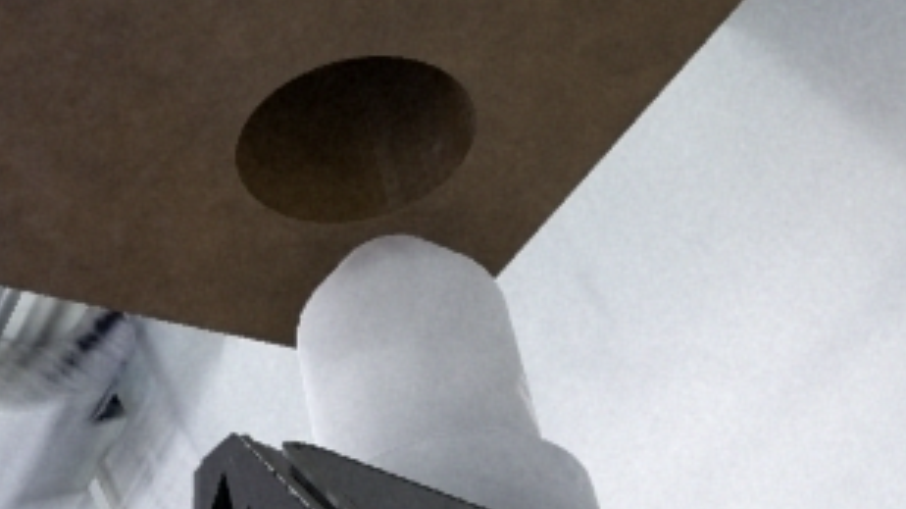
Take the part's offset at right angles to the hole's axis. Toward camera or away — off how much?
6.6 mm away from the camera.
